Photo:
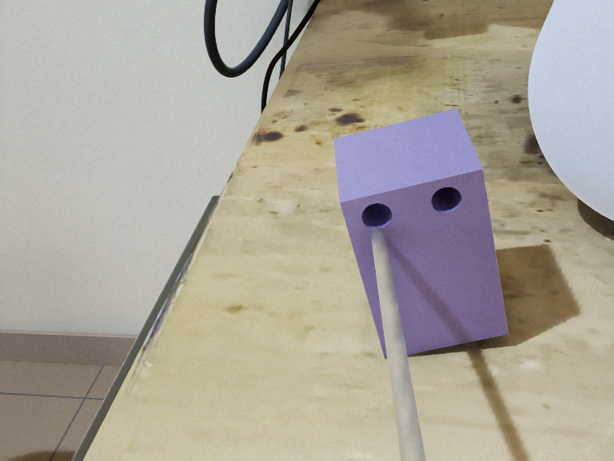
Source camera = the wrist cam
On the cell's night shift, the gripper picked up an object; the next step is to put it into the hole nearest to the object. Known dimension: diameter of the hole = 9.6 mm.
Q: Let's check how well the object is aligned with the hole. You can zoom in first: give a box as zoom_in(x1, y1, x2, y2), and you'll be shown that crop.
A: zoom_in(320, 180, 440, 300)
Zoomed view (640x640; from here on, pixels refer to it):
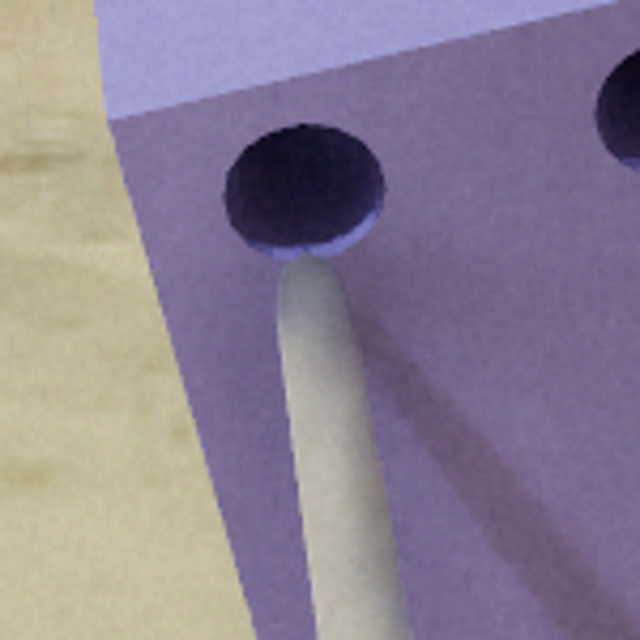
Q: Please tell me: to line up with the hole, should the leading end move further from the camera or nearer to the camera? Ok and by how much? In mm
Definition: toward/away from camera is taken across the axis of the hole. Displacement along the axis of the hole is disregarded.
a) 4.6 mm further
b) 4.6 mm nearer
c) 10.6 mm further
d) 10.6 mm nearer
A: b
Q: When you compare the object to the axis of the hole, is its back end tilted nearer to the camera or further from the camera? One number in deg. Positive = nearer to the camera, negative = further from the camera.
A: 12
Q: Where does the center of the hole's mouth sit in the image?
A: [304, 193]
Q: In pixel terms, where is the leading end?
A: [306, 260]
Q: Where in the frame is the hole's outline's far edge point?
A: [315, 260]
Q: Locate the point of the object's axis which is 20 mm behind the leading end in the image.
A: [327, 394]
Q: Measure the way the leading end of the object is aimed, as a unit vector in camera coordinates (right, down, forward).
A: [0.03, -0.37, 0.93]
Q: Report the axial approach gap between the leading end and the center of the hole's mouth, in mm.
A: 0.3
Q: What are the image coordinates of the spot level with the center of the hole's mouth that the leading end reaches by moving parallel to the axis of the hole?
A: [306, 258]
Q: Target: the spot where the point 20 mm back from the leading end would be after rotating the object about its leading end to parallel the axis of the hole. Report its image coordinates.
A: [339, 458]
